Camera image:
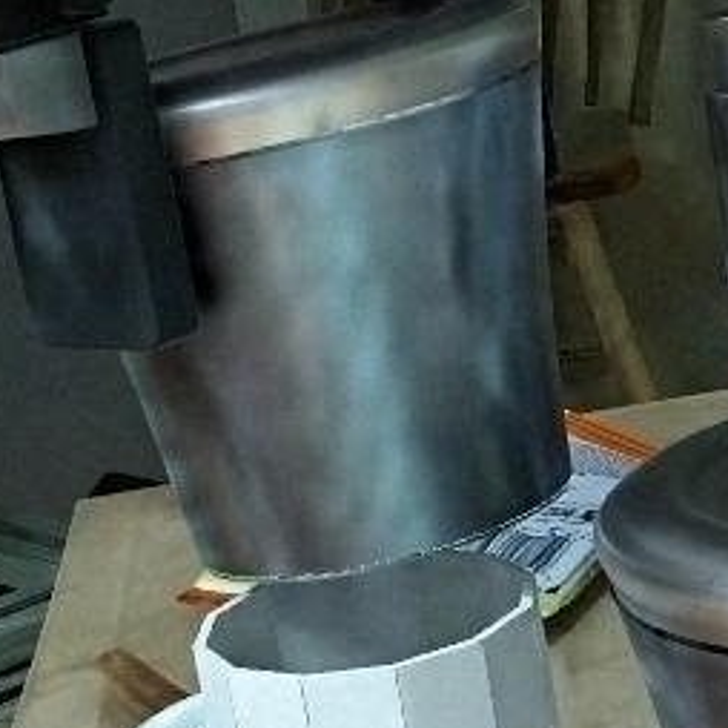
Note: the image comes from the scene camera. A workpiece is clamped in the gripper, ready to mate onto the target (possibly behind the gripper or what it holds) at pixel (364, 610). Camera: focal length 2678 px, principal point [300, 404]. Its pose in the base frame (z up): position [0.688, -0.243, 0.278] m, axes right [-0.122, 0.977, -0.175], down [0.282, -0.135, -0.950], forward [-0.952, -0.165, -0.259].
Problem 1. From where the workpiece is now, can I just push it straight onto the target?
Not yet. Swing the workpiece's rear end 3° right and 3° towards the camera, pivoting on its bottom. Move the workpiece 5 mm left and 12 mm towards the camera. Then slide it straight on.

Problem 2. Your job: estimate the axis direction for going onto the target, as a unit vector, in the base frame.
[0.00, 0.00, -1.00]

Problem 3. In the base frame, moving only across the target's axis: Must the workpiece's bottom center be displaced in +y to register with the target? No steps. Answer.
no
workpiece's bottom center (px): [385, 516]
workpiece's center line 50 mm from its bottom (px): [292, 132]
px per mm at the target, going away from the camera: 2.7
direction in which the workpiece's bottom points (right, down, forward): [0.23, 0.95, 0.20]
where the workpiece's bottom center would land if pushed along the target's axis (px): [395, 572]
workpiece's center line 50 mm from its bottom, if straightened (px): [316, 130]
